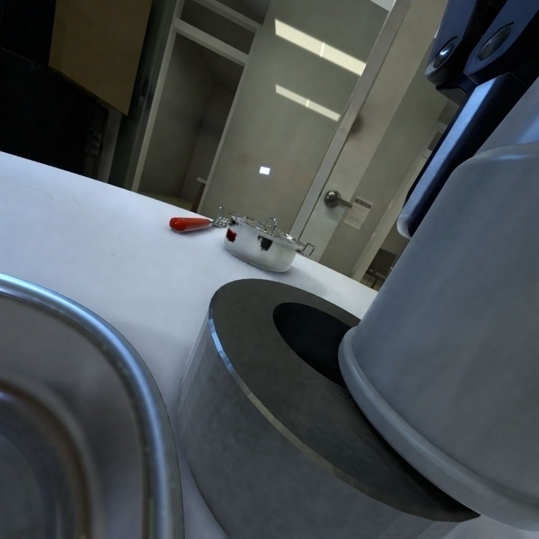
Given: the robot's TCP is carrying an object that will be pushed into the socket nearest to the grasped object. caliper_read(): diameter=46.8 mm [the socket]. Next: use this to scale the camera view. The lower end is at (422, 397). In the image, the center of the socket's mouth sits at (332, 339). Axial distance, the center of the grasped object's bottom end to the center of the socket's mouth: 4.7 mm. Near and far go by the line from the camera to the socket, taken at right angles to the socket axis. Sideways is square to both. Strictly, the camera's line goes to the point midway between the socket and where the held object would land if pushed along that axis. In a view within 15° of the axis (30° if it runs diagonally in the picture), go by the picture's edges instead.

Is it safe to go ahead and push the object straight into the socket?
No. Swing the object's top 8.6 degrees away from the camera, pivoting on its lower end. Move the object 27.0 mm left and 5.9 mm away from the camera. Then guide it straight in.
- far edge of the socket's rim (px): (351, 327)
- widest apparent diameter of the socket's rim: 151 px
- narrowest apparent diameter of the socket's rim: 55 px
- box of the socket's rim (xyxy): [272, 302, 400, 399]
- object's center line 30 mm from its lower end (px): (500, 300)
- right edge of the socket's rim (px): (400, 390)
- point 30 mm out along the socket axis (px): (377, 264)
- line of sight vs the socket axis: 67.2 degrees
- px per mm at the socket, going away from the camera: 1.2
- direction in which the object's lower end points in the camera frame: [-0.28, 0.89, 0.35]
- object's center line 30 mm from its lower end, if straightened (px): (501, 299)
